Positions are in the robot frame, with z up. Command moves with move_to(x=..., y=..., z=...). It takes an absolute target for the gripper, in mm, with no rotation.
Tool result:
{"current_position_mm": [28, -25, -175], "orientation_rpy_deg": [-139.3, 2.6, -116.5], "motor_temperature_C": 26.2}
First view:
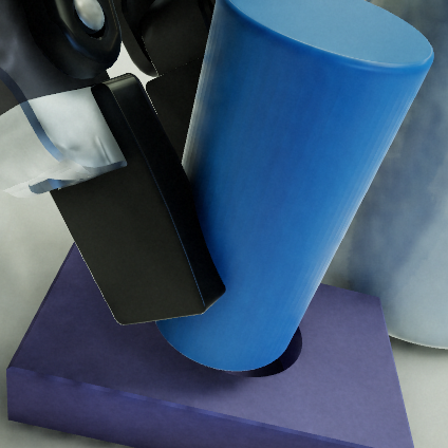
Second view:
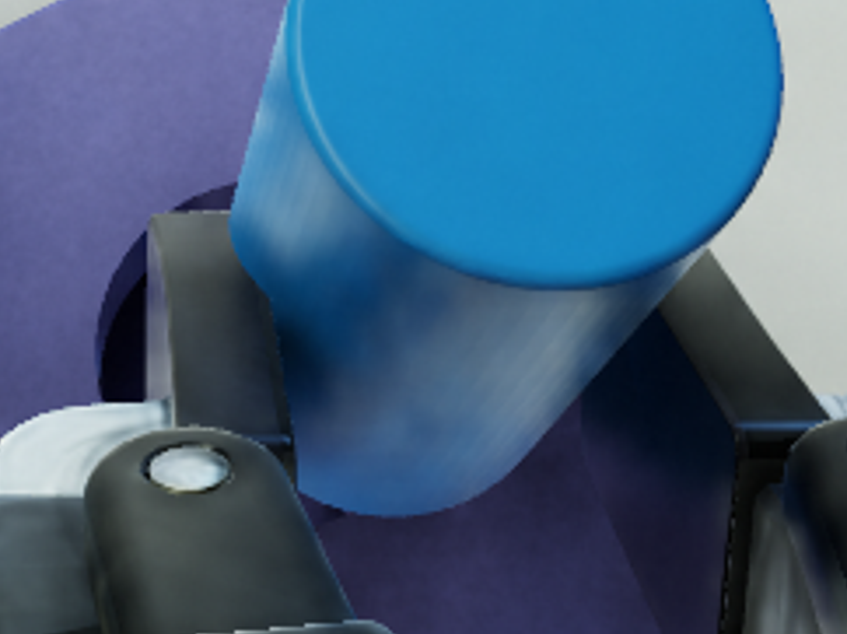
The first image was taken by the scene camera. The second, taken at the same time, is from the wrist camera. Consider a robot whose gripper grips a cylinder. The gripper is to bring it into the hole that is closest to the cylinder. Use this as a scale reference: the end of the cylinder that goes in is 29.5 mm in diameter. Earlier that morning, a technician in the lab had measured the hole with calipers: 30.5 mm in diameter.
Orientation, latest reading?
[-139.3, 2.6, -116.5]

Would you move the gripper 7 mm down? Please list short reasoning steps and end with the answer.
Now at [28, -25, -175]
Move by [0, 0, -7]
x: 28 + 0 = 28
y: -25 + 0 = -25
z: -175 - 7 = -182
Final answer: move_to(x=28, y=-25, z=-182)
